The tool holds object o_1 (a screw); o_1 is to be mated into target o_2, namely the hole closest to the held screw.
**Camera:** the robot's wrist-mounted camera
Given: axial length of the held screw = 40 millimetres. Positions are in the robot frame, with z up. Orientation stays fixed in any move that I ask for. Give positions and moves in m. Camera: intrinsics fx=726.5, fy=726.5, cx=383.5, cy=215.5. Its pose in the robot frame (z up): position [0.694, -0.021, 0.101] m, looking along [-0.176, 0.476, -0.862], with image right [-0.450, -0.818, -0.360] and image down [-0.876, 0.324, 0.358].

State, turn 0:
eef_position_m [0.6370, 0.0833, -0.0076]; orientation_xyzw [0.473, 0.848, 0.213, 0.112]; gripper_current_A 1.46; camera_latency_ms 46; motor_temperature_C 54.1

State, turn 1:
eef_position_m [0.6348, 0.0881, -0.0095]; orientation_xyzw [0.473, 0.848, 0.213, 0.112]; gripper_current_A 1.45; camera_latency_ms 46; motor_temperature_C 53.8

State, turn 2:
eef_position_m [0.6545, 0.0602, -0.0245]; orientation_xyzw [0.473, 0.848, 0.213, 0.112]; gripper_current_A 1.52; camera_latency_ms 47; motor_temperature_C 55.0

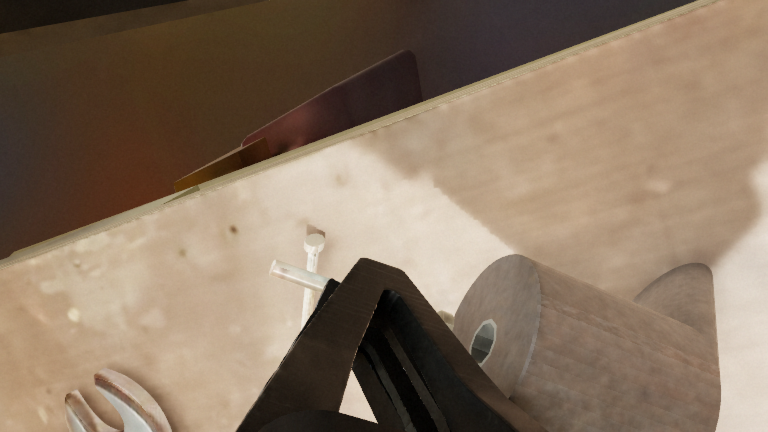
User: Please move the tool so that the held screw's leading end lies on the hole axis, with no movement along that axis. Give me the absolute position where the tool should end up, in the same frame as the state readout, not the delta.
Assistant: [0.6539, 0.0643, -0.0284]
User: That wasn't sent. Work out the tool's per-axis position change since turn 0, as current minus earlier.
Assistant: [0.0175, -0.0231, -0.0169]
